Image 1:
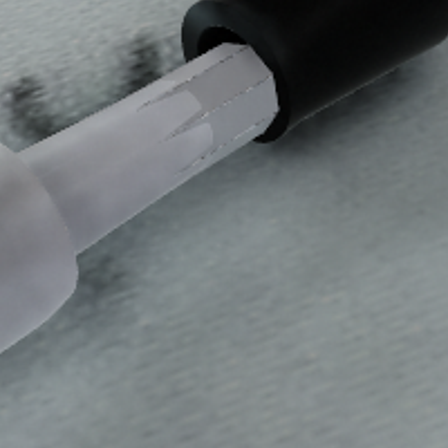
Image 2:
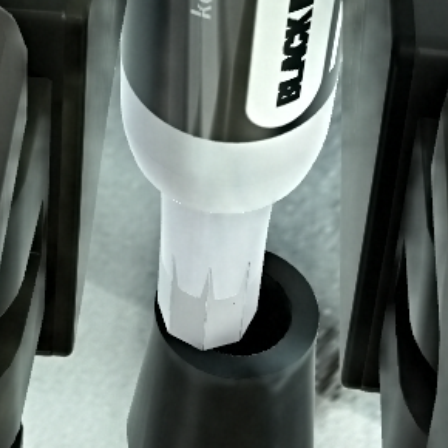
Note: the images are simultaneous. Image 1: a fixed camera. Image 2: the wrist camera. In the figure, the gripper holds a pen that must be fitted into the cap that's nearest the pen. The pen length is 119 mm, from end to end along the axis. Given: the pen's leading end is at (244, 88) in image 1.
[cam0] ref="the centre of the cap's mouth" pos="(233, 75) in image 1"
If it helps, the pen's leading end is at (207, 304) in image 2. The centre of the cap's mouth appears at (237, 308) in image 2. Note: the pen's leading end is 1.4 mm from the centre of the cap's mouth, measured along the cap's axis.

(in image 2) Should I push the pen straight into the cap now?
Not yet. Tilt the pen's rear end 9.1 degrees away from the camera, pivoting on its leading end. Shift the pen 2.8 mm right and 1.1 mm away from the camera. Then slide it straight in.
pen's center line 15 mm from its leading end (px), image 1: (129, 156)
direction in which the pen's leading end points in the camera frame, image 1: [0.72, -0.56, 0.40]
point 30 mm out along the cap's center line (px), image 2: (265, 76)
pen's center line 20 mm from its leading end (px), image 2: (218, 184)
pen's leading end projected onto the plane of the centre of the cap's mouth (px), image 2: (206, 313)
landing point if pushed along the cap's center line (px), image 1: (253, 80)
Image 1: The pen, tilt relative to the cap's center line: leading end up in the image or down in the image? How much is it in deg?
5.3 degrees down
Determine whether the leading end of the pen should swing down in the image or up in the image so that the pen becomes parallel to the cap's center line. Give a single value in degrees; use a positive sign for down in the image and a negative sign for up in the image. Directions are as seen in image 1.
-5.3
